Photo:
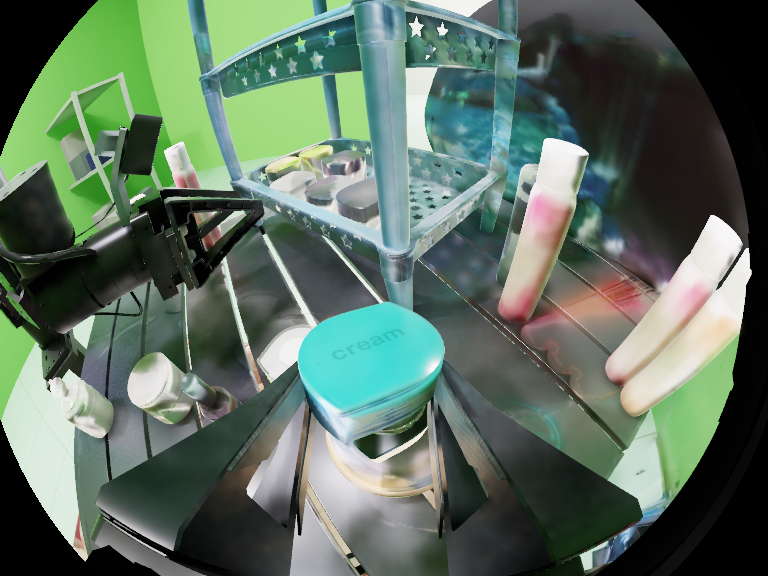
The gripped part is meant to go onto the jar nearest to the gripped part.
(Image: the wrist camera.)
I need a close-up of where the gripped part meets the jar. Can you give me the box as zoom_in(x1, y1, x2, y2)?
zoom_in(260, 290, 470, 500)
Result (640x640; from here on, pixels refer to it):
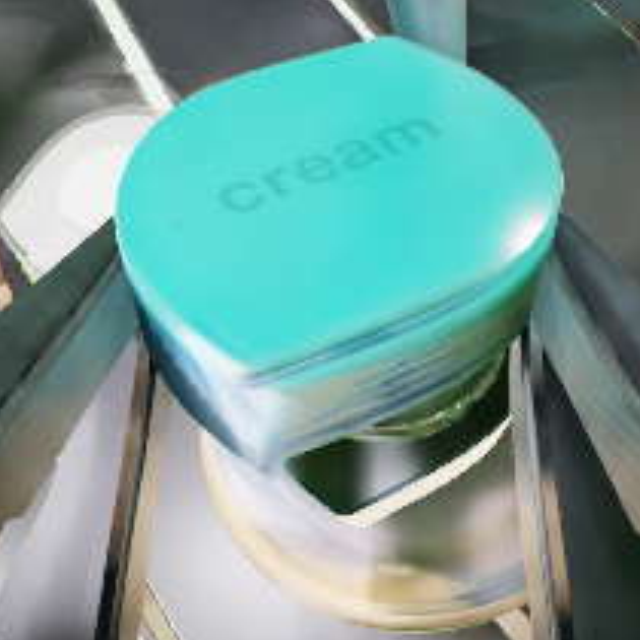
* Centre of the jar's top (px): [383, 311]
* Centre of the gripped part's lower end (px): [340, 259]
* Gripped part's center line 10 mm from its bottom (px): [338, 196]
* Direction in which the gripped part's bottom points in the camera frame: [-0.01, 0.89, 0.45]
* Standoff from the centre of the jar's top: 25 mm
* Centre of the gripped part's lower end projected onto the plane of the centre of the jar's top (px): [357, 332]
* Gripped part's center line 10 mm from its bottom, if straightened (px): [330, 219]
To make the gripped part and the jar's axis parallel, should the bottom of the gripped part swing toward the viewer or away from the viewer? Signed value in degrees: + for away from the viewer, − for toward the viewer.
18
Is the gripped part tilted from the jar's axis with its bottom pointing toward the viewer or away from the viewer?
Toward
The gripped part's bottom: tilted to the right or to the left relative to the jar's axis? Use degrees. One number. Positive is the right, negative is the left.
-7
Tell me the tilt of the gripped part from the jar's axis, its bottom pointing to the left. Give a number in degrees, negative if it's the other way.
7
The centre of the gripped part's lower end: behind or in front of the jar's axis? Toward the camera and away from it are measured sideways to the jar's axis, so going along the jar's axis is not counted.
In front
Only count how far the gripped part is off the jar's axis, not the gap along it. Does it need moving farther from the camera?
Yes.
